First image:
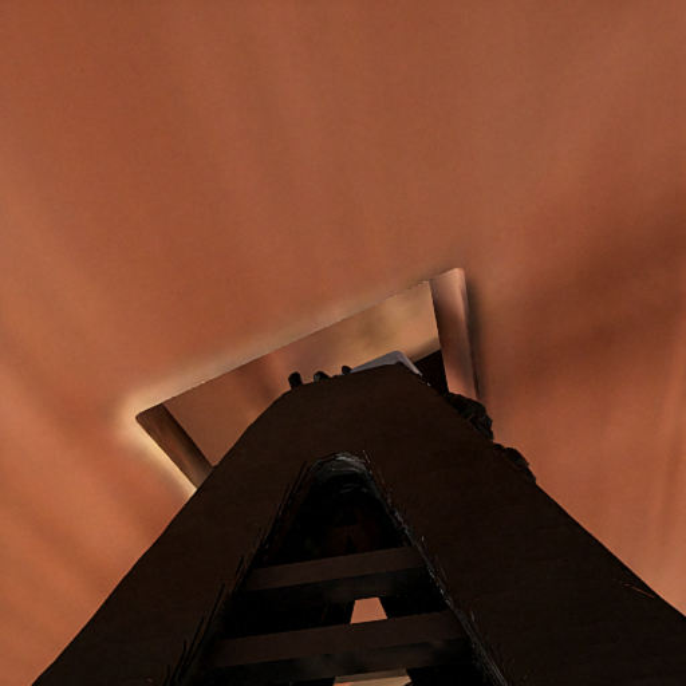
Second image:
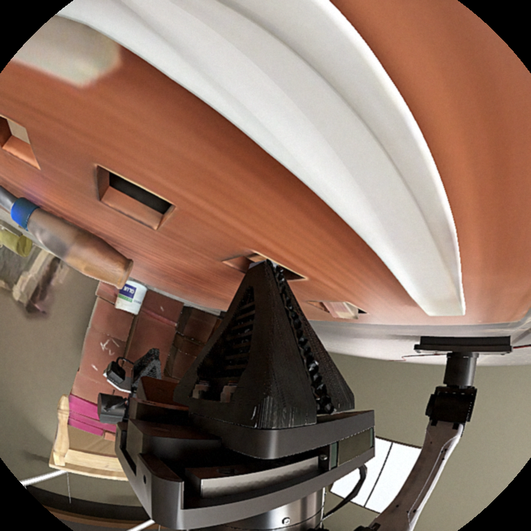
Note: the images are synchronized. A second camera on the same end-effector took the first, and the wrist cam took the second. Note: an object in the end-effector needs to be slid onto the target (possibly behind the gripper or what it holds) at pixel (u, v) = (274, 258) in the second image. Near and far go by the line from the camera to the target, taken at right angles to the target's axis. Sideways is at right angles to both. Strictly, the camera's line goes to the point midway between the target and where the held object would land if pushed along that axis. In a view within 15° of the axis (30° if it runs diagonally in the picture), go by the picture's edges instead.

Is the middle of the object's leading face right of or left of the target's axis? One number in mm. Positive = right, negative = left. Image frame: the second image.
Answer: -4.8
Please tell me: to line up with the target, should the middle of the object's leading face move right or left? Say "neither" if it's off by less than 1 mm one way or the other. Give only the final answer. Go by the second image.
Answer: Right
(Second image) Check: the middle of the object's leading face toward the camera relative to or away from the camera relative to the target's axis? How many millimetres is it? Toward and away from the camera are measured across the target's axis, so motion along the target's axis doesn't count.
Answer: Toward, 0.2 mm
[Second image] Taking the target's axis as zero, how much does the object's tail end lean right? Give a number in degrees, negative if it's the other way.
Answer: 1
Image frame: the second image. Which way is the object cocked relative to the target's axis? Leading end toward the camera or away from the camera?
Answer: Away
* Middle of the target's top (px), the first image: (309, 355)
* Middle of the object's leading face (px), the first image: (347, 387)
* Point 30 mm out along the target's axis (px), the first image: (418, 558)
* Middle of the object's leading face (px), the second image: (264, 262)
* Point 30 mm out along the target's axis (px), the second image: (260, 312)
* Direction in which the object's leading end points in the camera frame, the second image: [0.23, -0.90, 0.36]
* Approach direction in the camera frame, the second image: [0.25, -0.91, 0.32]
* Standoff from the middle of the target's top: 3.7 mm
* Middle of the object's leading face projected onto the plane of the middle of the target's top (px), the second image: (266, 256)
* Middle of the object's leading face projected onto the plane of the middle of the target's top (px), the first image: (337, 370)
